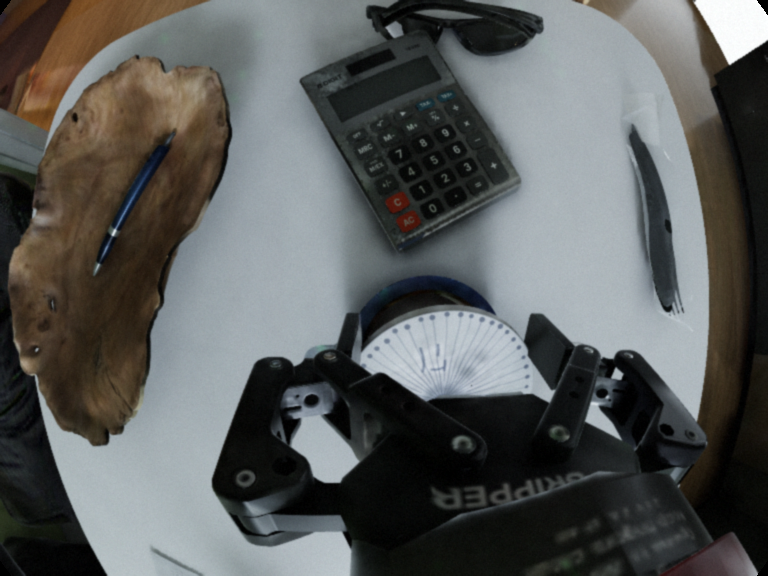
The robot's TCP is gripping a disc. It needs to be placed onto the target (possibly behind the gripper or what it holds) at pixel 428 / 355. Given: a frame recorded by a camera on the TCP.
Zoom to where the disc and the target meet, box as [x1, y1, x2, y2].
[270, 186, 660, 576]
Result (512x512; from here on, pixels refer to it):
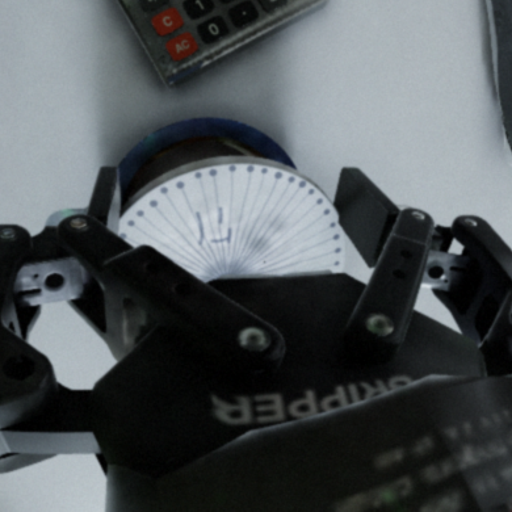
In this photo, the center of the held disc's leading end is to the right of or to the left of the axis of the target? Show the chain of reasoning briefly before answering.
Leading end at [224, 268], target at [208, 222]
Gap along the axis ≈ 20.8 mm
Pushed straight on, it lands at [216, 255]
Its miss has a component of 9.1 px to the right
Scale that way ≈ 2.16 px/mm
Offset = 9.1 / 2.16 = 4.2 mm
So: right
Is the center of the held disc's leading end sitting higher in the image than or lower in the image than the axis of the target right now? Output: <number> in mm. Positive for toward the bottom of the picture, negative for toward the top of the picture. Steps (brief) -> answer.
Leading end at [224, 268], target at [208, 222]
Gap along the axis ≈ 20.8 mm
Pushed straight on, it lands at [216, 255]
Its miss has a component of 32.9 px toward the bottom of the picture
Scale that way ≈ 2.11 px/mm
Offset = 32.9 / 2.11 = 15.6 mm
So: 15.6
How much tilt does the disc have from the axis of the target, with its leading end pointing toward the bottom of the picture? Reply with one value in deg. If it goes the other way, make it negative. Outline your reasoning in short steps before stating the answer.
Leading end at [224, 268]
10 mm back along its center line: [228, 283]
If it were straight, that would be at [228, 275]
The difference has a component of 8.2 px toward the bottom of the picture
At about 2.37 px/mm, that's 8.2 / 2.37 = 3.5 mm
Its tail end leans asin(3.5 / 10) = 20° that way, so its leading end points toward the top of the picture
So: -20
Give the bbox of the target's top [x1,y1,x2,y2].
[101, 117, 308, 319]
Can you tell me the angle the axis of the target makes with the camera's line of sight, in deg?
14 degrees
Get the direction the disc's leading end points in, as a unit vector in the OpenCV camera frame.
[0.00, -0.33, 0.94]
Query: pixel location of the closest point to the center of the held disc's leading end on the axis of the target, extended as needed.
[215, 232]
